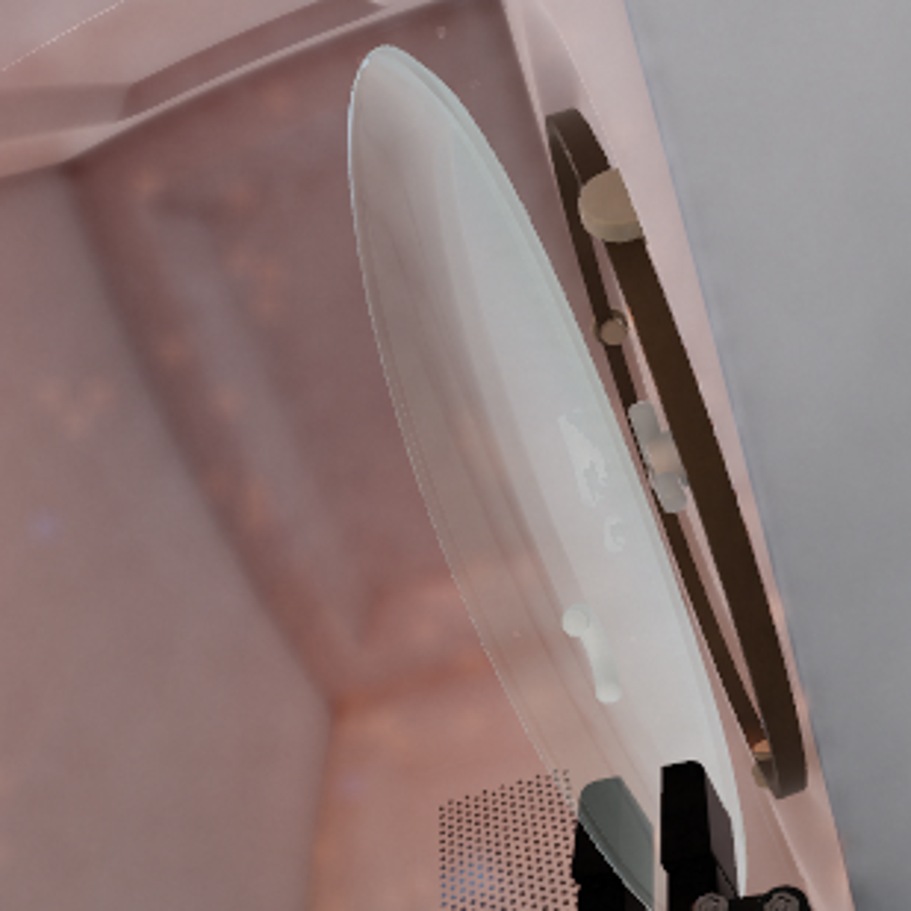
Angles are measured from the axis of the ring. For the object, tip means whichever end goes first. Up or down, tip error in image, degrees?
Up 2°
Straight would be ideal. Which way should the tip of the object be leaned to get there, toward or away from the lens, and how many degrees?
Away from the lens, 6°
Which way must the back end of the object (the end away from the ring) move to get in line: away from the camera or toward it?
Toward it
